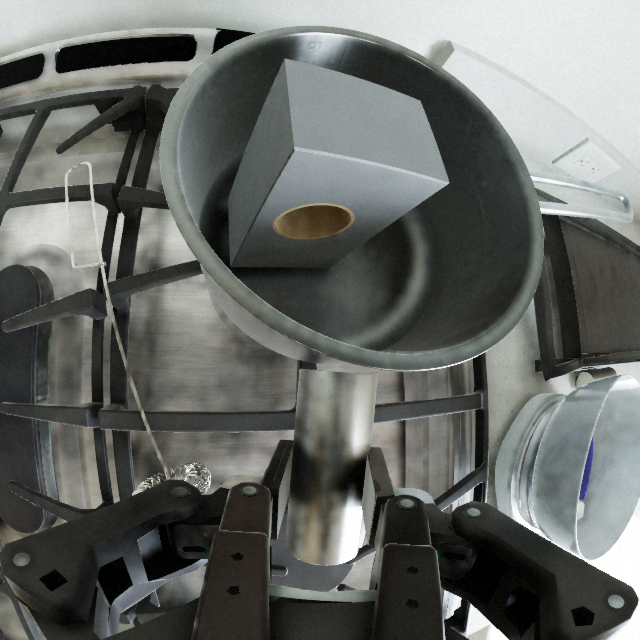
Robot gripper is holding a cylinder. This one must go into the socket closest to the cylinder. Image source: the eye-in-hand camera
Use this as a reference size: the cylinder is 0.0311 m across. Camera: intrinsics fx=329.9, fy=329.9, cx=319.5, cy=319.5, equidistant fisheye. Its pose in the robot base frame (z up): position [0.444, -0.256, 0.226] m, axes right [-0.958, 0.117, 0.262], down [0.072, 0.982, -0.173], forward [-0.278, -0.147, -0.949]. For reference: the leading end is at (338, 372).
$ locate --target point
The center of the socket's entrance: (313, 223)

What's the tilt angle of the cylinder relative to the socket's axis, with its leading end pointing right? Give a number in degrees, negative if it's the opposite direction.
11.6
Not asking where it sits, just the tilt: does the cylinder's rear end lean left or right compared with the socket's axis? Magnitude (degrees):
left, 11.6 deg
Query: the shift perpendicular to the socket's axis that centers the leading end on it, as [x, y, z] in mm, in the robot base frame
[2.4, 0.0, -1.0]
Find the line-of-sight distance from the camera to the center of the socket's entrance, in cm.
14.6 cm
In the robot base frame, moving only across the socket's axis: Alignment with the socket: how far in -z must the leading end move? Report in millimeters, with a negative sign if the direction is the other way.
1
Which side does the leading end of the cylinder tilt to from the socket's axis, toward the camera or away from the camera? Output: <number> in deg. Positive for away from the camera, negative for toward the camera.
1.2
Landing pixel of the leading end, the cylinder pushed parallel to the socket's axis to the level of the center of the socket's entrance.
(319, 222)
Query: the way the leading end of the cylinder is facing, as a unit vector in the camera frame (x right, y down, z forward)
[0.09, -0.98, 0.16]
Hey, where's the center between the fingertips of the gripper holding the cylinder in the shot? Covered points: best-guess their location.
(329, 465)
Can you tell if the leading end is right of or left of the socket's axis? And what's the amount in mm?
right, 3 mm
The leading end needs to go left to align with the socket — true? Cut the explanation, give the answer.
yes
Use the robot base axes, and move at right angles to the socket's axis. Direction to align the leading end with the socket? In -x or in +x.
+x
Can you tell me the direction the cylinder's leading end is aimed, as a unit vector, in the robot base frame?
[-0.20, -0.98, 0.04]
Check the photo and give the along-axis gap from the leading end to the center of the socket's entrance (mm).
65 mm
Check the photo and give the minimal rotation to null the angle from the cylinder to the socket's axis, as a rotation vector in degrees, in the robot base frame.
[2, 0, 11]
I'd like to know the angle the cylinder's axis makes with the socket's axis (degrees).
11.6 deg
